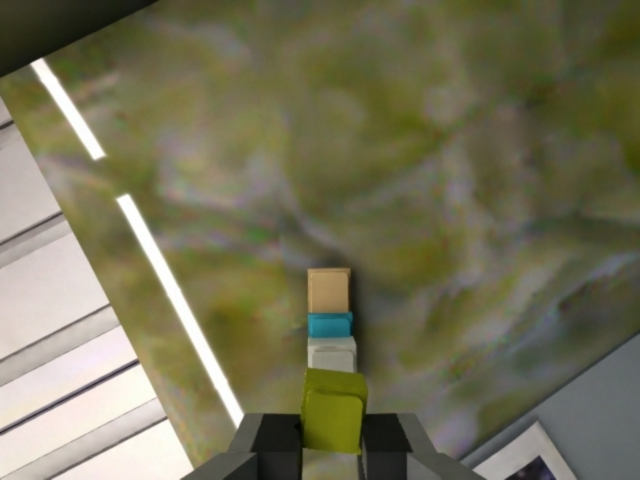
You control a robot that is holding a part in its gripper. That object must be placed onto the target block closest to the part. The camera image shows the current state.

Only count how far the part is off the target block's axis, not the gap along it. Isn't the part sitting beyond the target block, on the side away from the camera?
No
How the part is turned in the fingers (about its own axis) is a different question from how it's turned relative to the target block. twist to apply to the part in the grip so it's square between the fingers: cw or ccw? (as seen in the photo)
ccw
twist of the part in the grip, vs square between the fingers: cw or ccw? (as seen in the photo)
cw
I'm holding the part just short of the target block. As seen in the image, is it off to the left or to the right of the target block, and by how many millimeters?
To the left, 1 mm
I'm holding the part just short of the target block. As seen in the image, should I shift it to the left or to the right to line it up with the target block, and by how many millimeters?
To the right, 1 mm
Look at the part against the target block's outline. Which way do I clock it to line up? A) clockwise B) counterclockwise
B
